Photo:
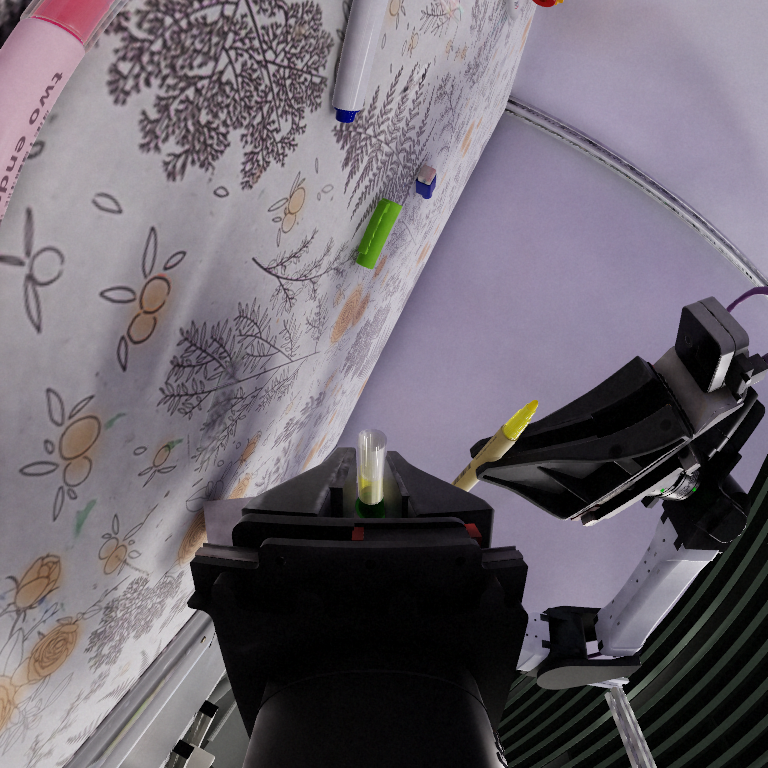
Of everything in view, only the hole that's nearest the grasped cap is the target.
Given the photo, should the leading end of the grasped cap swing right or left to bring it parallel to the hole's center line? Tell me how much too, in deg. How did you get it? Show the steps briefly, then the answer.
Leading end at [370, 494]
30 mm back along its center line: [371, 454]
If it were straight, that would be at [389, 465]
The difference has a component of 17.4 px left
At about 2.28 px/mm, that's 17.4 / 2.28 = 7.6 mm
Its rear end leans asin(7.6 / 30) = 15° that way, so its leading end points right
Answer: 15° left

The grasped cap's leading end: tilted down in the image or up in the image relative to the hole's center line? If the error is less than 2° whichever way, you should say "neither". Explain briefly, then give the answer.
Leading end at [370, 494]
30 mm back along its center line: [371, 454]
If it were straight, that would be at [389, 465]
The difference has a component of 10.8 px up in the image
At about 2.01 px/mm, that's 10.8 / 2.01 = 5.4 mm
Its rear end leans asin(5.4 / 30) = 10° that way, so its leading end points down in the image
Answer: Down

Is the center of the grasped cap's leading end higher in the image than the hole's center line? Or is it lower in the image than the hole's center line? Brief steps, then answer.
Leading end at [370, 494], hole at [372, 507]
Gap along the axis ≈ 9.5 mm
Pushed straight in, it lands at [366, 502]
Its miss has a component of 4.8 px up in the image
Scale that way ≈ 1.78 px/mm
Offset = 4.8 / 1.78 = 2.7 mm
Answer: Higher

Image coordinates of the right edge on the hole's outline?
[385, 509]

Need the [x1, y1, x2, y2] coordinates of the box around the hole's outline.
[358, 494, 385, 520]

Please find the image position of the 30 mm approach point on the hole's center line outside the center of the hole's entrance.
[390, 482]
